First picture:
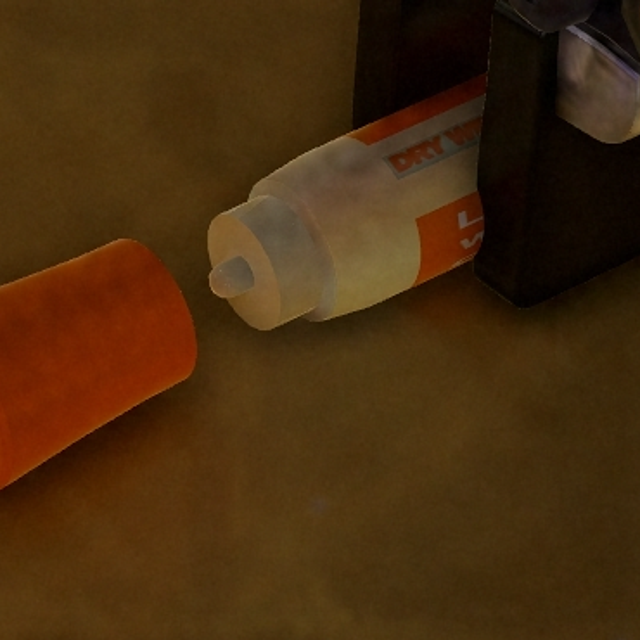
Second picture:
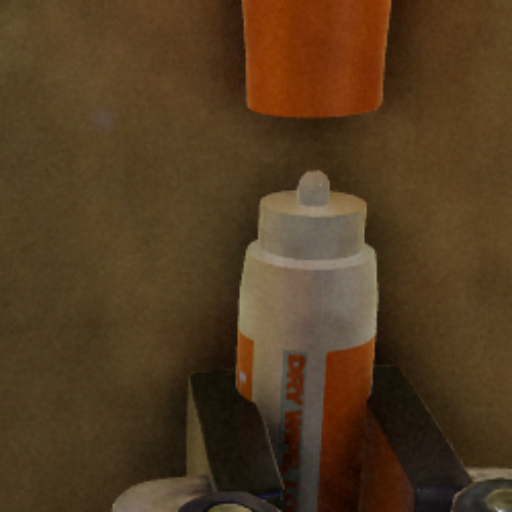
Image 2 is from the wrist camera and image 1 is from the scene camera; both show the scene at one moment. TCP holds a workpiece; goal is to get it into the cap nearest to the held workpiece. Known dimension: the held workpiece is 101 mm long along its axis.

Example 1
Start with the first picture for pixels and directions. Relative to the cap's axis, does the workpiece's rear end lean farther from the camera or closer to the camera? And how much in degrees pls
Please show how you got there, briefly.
Leading end at [212, 286]
30 mm back along its center line: [447, 180]
If it were straight, that would be at [441, 177]
The difference has a component of 4.3 px closer to the camera
At about 5.07 px/mm, that's 4.3 / 5.07 = 0.8 mm
Its rear end leans asin(0.8 / 30) = 2° that way, so its leading end points farther from the camera
Answer: closer, 2°
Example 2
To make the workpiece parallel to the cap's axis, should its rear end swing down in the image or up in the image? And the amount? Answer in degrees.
up, 1°
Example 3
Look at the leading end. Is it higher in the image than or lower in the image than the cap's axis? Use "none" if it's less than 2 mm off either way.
none
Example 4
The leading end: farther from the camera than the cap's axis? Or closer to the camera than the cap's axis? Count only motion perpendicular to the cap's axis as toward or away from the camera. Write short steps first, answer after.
The first picture: leading end at [212, 286], cap at [150, 310]
The second picture: leading end at [314, 170], cap at [313, 103]
Let g be the gap along the axis, d the offset away from the first picture's camera, and s the offset downward in the first picture
s ≈ 0.6 mm
In the first picture it looks 6.7 mm out along the axis: 0.89 g - 0.46 d = 6.7
In the second picture it looks 0.3 mm across the axis (right is positive): 0.53 d - 0.85 s = 0.3
Solving: g = 8.3 mm, d = 1.5 mm
Answer: farther
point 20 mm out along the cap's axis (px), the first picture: [307, 234]
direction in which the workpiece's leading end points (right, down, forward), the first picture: [-0.81, 0.39, -0.44]
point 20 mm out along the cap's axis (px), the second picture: [309, 268]
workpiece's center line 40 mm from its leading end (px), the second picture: [298, 469]
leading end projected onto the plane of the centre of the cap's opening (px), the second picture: [316, 101]
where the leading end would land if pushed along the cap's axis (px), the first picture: [146, 318]
